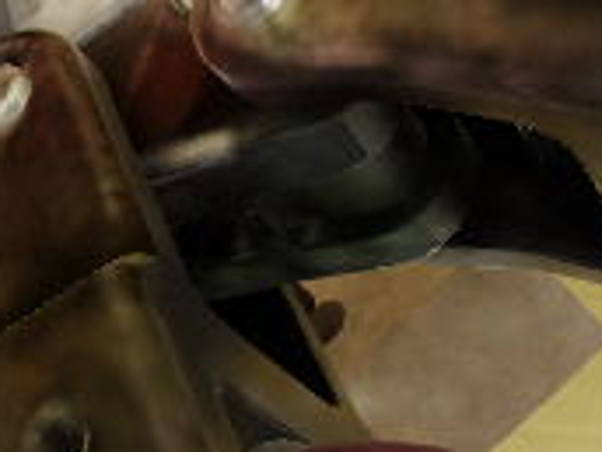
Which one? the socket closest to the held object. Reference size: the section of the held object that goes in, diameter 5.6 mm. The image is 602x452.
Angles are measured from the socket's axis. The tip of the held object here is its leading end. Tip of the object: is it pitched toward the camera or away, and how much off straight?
Away, 16°
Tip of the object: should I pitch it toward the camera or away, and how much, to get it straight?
Toward, 16°
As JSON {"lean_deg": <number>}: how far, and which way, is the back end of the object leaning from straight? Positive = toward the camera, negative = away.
{"lean_deg": 16}
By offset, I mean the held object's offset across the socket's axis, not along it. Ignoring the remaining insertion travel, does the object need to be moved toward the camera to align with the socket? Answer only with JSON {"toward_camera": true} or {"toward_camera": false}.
{"toward_camera": false}
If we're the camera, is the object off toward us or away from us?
toward us
